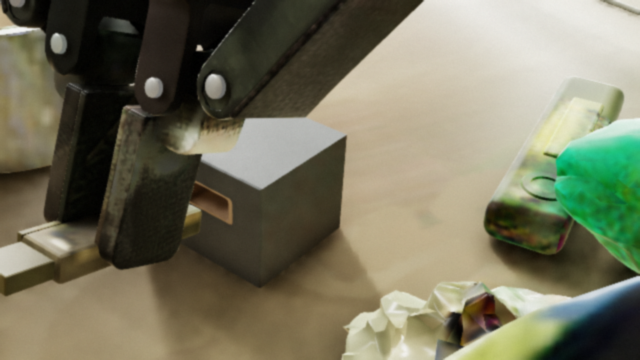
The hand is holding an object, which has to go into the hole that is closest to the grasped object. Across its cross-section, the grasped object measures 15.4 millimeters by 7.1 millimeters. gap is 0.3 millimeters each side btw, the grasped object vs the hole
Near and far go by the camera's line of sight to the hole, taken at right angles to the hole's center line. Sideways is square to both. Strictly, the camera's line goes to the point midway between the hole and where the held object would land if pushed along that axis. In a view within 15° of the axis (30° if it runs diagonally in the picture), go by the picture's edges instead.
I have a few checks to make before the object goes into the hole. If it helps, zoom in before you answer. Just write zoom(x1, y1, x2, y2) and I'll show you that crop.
zoom(0, 50, 310, 360)
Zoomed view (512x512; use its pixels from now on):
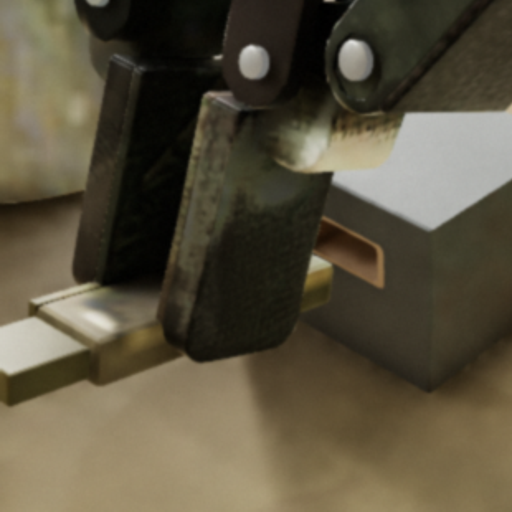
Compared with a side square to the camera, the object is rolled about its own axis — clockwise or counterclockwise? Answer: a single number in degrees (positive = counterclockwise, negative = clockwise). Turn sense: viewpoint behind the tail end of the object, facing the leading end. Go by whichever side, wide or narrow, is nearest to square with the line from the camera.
-33
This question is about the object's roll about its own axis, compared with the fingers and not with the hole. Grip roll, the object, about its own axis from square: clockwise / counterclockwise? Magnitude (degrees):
3° counterclockwise
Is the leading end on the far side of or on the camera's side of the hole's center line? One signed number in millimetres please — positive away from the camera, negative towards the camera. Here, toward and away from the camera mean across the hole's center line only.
-7
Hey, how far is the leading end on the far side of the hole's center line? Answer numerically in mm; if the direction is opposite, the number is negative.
-7
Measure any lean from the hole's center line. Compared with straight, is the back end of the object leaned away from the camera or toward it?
Toward the camera
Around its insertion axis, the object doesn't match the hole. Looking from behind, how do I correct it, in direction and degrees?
Clockwise by 3°
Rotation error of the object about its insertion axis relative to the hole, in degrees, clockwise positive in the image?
-3
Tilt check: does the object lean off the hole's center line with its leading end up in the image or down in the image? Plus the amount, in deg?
10° down
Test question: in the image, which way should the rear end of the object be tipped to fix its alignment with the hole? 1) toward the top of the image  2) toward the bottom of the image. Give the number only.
2
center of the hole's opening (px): [342, 247]
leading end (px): [299, 265]
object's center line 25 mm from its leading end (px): [175, 307]
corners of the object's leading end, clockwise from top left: [267, 229], [336, 262], [332, 303], [264, 269]
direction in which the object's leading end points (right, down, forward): [0.58, -0.21, 0.79]
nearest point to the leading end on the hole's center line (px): [282, 284]
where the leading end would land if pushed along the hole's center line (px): [361, 228]
